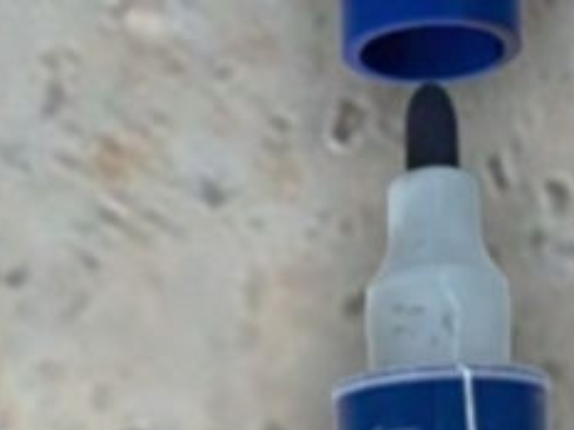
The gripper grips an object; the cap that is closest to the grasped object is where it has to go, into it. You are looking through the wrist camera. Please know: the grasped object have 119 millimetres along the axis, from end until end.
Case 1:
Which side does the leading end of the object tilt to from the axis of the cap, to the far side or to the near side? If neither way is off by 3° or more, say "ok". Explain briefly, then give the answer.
If it were straight, the object would be seen about 74° from end-on
It's seen about 64° from end-on
Its back end leans 74 - 64 = 10° to the near side, so its leading end points to the far side
Final answer: Far side
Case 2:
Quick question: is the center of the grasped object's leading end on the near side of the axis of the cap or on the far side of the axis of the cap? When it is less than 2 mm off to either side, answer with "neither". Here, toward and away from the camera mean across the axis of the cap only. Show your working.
Leading end at [429, 83], cap at [431, 54]
Gap along the axis ≈ 3.6 mm
Pushed straight in, it lands at [427, 31]
Its miss has a component of 23.4 px to the near side
Scale that way ≈ 4.63 px/mm
Offset = 23.4 / 4.63 = 5.1 mm
Final answer: Near side
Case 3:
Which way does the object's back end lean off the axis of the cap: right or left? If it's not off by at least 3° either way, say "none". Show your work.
Leading end at [429, 83]
20 mm back along its center line: [438, 340]
If it were straight, that would be at [436, 346]
The difference has a component of 1.9 px right
At about 11.52 px/mm, that's 1.9 / 11.52 = 0.2 mm
Its back end leans asin(0.2 / 20) = 1° that way, so its leading end points left
Final answer: none
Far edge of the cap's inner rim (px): [432, 79]
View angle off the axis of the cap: 72°
